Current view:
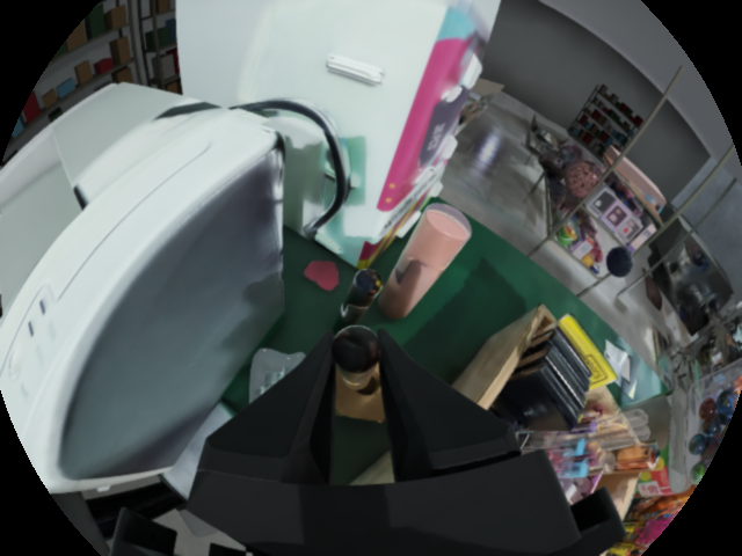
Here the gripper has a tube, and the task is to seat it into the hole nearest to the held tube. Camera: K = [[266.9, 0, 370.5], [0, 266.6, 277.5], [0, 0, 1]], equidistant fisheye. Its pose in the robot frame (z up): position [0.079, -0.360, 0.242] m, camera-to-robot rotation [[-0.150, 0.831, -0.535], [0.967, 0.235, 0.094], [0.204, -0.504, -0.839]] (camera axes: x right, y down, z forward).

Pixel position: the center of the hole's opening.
(366, 381)
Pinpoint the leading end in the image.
(356, 377)
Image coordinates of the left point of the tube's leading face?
(343, 376)
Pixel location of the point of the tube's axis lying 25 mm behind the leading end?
(356, 372)
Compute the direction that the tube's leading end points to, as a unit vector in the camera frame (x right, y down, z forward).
[-0.05, 0.47, 0.88]
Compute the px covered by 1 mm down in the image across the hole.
1.2
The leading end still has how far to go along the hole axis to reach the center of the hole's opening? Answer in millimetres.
Can't tell exactly when looking along the axis: probably 5 to 28 mm. A side view would settle it.
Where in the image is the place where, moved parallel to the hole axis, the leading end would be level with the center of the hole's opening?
(352, 381)
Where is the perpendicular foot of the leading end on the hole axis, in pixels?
(372, 377)
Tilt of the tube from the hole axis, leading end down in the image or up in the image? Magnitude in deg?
3° up
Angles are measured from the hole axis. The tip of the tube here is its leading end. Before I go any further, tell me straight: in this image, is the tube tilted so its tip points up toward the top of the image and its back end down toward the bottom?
Yes
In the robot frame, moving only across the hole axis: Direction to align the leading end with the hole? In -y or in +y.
+y
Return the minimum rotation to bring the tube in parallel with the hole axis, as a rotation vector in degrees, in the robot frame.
[-8, -4, 0]
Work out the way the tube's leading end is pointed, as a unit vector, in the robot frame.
[-0.08, 0.14, -0.99]
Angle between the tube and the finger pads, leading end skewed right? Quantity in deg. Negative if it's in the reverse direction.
-1
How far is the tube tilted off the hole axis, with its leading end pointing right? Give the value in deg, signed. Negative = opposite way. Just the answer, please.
9
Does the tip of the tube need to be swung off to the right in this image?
No.
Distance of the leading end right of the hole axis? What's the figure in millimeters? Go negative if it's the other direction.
-12
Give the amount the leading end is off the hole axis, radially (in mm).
12
